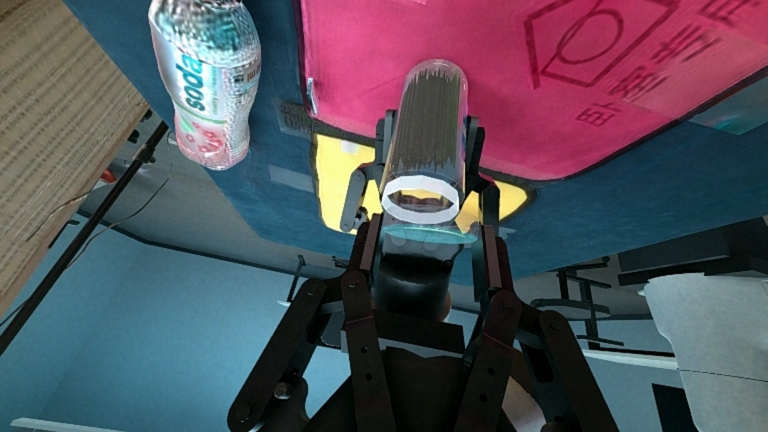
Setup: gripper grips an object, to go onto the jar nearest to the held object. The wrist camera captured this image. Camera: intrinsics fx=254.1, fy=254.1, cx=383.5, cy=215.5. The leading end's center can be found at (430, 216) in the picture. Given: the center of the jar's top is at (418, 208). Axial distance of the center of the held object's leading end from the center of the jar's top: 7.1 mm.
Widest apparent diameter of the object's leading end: 94 px
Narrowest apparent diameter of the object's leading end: 20 px
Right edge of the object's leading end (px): (477, 221)
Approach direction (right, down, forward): [0.17, -0.89, 0.42]
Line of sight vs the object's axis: 77.5°
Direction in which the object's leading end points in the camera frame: [0.13, -0.97, 0.20]
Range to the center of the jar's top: 16.2 cm
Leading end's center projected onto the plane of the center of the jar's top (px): (431, 206)
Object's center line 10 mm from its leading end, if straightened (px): (428, 231)
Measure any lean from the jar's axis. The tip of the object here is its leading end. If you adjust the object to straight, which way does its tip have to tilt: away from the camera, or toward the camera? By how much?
Away from the camera, 13.9 degrees
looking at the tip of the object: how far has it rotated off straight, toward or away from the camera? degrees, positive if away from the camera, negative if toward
-13.9°
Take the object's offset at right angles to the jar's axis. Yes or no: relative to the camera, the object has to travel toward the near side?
No
